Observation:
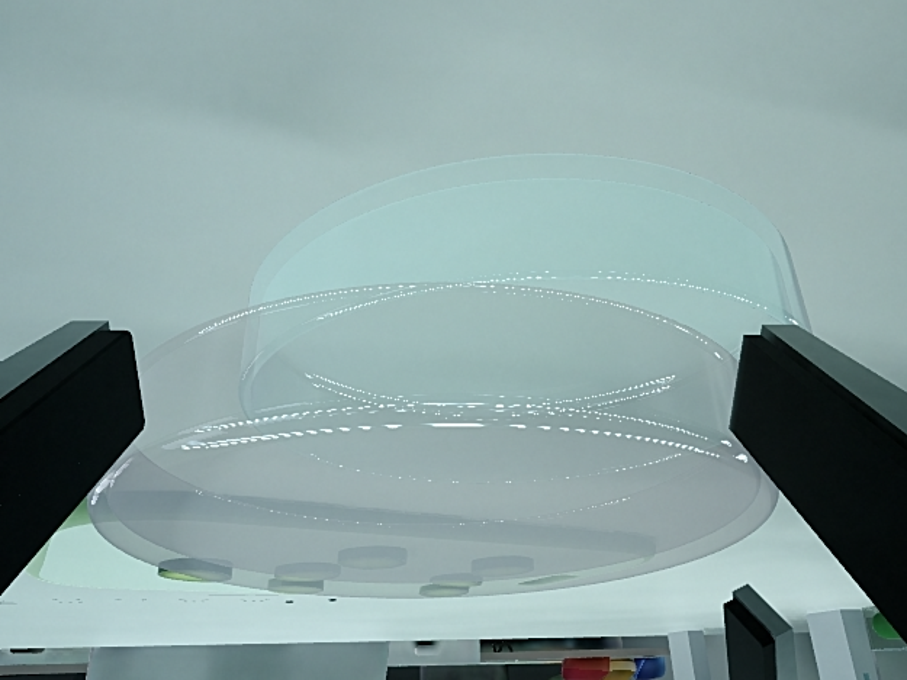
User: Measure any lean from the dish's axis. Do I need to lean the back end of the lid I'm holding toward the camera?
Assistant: No.
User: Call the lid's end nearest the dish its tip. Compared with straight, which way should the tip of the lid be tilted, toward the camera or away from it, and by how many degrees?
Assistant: Toward the camera, 3°
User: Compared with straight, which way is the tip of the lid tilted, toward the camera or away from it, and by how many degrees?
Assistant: Away from the camera, 3°
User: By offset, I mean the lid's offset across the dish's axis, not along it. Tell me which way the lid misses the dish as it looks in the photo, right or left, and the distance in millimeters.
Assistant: Left, 15.1 millimeters
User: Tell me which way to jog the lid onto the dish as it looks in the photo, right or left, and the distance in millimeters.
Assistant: Right, 15.1 millimeters
